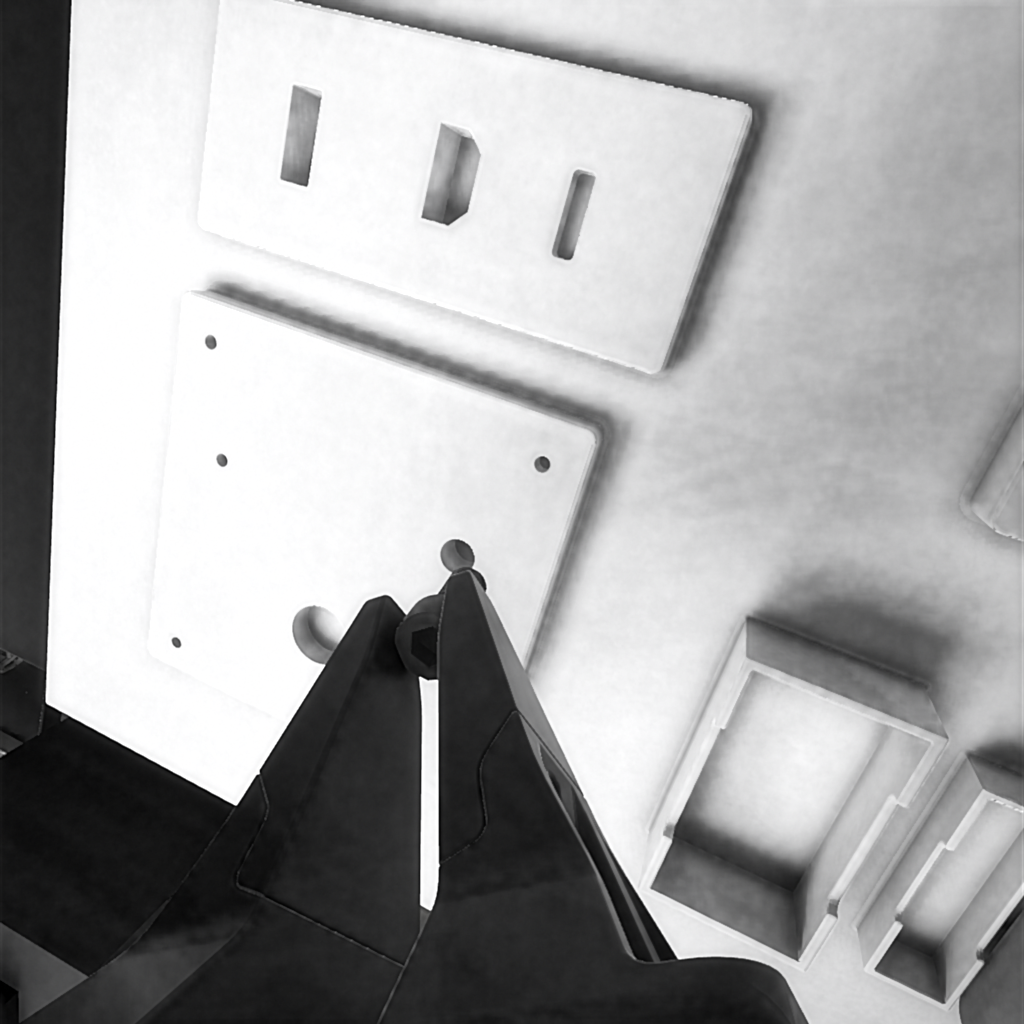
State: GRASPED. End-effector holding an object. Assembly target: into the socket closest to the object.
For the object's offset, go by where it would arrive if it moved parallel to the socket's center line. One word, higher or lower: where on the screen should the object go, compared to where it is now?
lower
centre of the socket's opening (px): (457, 556)
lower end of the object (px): (467, 584)
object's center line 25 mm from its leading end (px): (435, 638)
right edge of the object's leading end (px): (487, 586)
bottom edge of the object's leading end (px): (467, 603)
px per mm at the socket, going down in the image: 3.9
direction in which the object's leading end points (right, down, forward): [0.15, -0.26, 0.95]
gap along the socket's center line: 22 mm
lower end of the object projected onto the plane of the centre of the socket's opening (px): (503, 551)
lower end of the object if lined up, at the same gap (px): (416, 590)
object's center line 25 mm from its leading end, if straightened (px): (412, 636)
